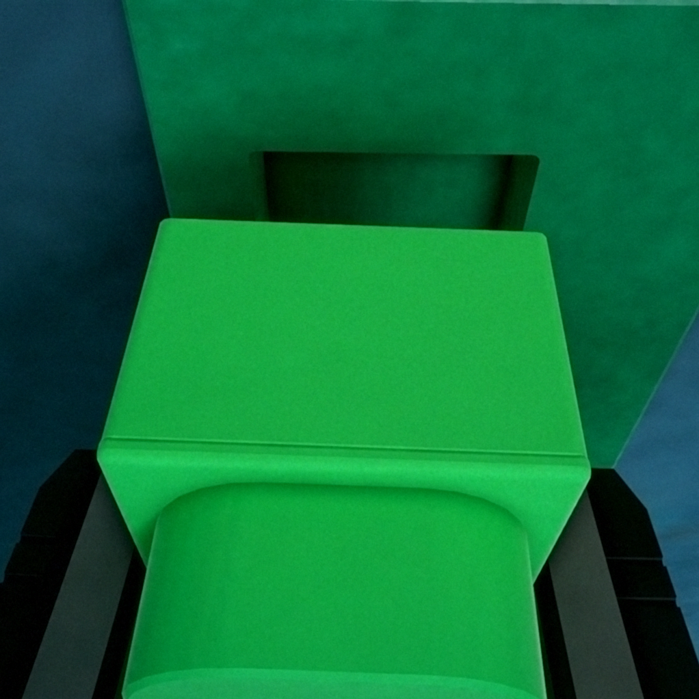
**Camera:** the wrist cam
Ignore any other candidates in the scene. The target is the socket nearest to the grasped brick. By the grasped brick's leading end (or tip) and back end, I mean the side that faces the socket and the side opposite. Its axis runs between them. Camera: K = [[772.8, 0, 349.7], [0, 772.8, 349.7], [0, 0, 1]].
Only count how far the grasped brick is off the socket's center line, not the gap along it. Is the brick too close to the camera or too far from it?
Too close
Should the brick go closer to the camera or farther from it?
Farther
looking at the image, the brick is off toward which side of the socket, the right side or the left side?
the left side
